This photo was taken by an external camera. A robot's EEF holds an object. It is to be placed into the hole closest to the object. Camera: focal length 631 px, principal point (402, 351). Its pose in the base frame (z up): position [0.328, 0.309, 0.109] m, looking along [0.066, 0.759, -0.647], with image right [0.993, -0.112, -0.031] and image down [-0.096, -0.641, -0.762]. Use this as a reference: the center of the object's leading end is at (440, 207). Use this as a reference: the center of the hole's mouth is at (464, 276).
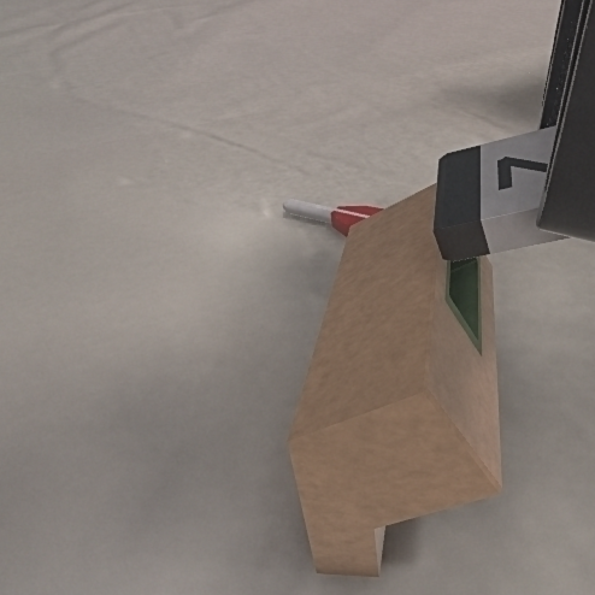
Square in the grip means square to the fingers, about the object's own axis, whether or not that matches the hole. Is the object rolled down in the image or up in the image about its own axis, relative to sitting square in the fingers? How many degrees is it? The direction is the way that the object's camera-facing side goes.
6° down
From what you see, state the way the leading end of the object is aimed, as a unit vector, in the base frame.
[-0.94, 0.22, -0.27]
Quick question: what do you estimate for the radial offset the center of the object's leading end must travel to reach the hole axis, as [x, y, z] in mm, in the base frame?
[10.3, 3.2, -17.2]
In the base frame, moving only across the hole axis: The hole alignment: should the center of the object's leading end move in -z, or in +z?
-z
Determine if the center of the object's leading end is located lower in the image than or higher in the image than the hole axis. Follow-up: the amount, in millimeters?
15.1 mm higher
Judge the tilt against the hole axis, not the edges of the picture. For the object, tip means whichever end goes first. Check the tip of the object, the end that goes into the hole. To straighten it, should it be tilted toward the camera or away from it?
Away from it
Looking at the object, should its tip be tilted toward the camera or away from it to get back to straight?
away
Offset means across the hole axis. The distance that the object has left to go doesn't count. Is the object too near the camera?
Yes
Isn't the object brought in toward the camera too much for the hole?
Yes
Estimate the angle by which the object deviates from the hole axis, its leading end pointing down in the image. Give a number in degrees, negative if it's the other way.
-13
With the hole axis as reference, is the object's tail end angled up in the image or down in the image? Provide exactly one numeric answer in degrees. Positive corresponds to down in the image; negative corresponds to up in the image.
13
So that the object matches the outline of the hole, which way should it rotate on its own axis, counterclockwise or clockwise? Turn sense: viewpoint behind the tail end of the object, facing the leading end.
clockwise
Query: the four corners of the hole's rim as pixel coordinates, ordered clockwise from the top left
(452, 218), (477, 260), (478, 341), (449, 295)
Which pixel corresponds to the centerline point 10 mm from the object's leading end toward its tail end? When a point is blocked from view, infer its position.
(490, 195)
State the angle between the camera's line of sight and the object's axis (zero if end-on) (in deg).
79
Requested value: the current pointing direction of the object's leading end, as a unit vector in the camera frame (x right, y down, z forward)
[-0.95, 0.16, 0.28]
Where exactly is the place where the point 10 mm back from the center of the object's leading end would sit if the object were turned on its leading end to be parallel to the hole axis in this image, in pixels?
(486, 184)
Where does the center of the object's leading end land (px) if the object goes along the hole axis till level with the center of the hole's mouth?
(419, 217)
